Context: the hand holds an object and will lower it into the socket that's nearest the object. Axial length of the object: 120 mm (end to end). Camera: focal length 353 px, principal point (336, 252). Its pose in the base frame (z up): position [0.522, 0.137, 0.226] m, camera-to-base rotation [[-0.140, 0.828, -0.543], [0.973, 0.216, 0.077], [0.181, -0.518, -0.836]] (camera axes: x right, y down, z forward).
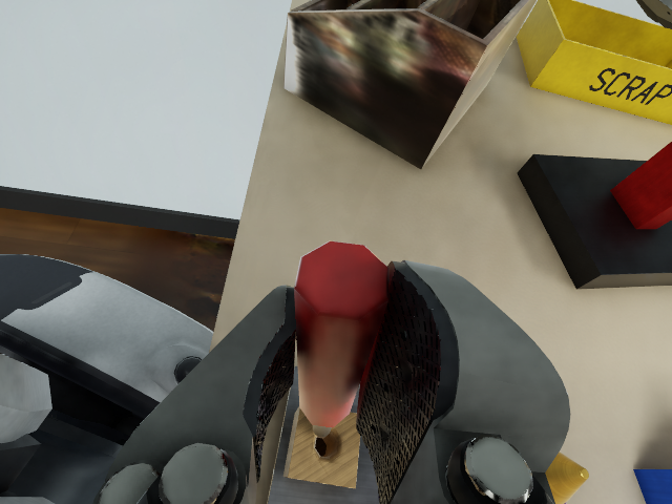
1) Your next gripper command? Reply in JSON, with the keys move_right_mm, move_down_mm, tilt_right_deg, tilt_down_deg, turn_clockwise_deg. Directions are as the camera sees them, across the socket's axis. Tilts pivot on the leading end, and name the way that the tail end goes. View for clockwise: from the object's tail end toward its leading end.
{"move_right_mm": 2.9, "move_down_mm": 6.6, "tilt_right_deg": 7, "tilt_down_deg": 7, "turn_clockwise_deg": 0}
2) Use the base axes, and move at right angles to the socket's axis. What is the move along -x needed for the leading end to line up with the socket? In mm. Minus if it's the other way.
-6.1
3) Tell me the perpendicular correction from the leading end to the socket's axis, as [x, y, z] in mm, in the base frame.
[6.1, 3.8, 0.0]
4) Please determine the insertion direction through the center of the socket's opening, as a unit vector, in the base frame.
[0.00, 0.00, -1.00]
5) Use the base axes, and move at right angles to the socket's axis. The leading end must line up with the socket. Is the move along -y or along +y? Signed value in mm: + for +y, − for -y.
3.8
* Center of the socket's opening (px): (327, 444)
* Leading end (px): (321, 427)
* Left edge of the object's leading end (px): (312, 427)
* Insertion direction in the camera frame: [-0.18, 0.52, 0.84]
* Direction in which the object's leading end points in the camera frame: [-0.07, 0.63, 0.77]
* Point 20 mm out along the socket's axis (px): (335, 440)
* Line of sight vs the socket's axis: 10 deg
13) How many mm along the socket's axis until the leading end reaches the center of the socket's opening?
Can't tell exactly when looking along the axis: about 0 to 8 mm. A side view would settle it.
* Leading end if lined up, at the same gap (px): (327, 443)
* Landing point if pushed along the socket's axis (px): (321, 427)
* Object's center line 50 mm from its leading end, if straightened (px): (343, 412)
